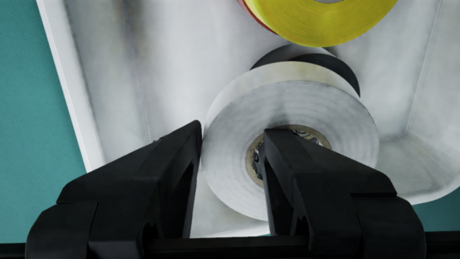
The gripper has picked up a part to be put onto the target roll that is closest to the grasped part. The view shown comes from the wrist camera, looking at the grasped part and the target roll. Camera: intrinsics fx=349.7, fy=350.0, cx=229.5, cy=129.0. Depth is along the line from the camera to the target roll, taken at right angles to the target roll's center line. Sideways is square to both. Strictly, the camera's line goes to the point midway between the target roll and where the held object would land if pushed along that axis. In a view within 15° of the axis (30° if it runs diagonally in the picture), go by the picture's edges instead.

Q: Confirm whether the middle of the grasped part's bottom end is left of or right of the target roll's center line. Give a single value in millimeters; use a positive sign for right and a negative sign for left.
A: -15.5

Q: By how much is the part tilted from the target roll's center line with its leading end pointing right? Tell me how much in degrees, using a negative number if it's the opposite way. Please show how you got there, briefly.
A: Leading end at (283, 136)
10 mm back along its center line: (286, 148)
If it were straight, that would be at (291, 147)
The difference has a component of 4.8 px left
At about 2.22 px/mm, that's 4.8 / 2.22 = 2.2 mm
Its back end leans asin(2.2 / 10) = 13° that way, so its leading end points right
=> 13

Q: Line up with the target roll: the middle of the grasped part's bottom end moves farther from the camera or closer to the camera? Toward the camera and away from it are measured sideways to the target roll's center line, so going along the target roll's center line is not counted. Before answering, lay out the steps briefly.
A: Leading end at (283, 136), target roll at (304, 113)
Gap along the axis ≈ 24.2 mm
Pushed straight on, it lands at (267, 113)
Its miss has a component of 22.3 px closer to the camera
Scale that way ≈ 1.51 px/mm
Offset = 22.3 / 1.51 = 14.8 mm
=> Farther

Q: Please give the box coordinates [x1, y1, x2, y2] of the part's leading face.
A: [204, 61, 364, 194]

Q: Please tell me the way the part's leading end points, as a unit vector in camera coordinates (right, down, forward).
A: [0.01, -0.55, 0.84]

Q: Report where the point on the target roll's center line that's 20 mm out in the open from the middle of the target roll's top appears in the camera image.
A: (320, 131)

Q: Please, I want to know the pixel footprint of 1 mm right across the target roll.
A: 1.9

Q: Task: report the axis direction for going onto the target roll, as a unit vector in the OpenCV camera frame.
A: [-0.22, -0.49, 0.84]

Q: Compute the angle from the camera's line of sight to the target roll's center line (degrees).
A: 37 deg

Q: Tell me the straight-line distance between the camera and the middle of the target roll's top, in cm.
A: 19.7 cm
